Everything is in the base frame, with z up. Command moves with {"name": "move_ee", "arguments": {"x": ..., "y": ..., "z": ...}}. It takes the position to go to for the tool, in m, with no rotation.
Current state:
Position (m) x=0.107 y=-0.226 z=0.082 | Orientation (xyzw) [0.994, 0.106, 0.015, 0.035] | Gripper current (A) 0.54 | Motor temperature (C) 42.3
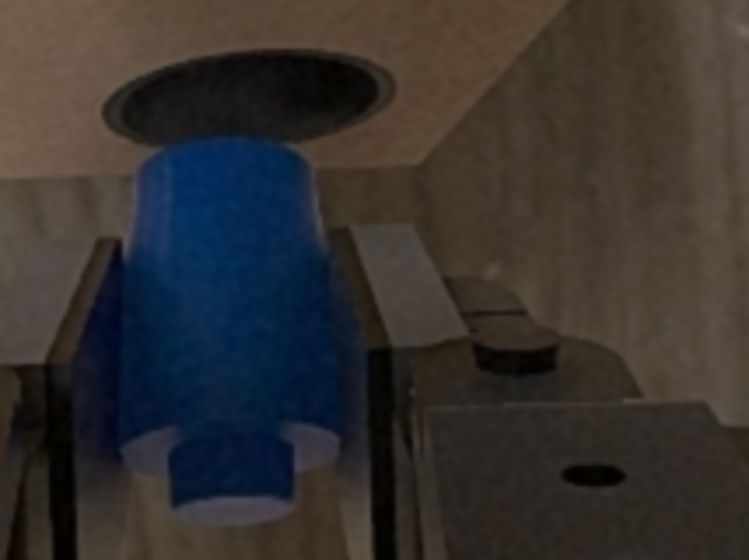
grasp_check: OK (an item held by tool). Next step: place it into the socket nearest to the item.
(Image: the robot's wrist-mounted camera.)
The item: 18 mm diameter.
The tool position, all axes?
x=0.107 y=-0.226 z=0.082
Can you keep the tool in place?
{"name": "move_ee", "arguments": {"x": 0.107, "y": -0.226, "z": 0.082}}
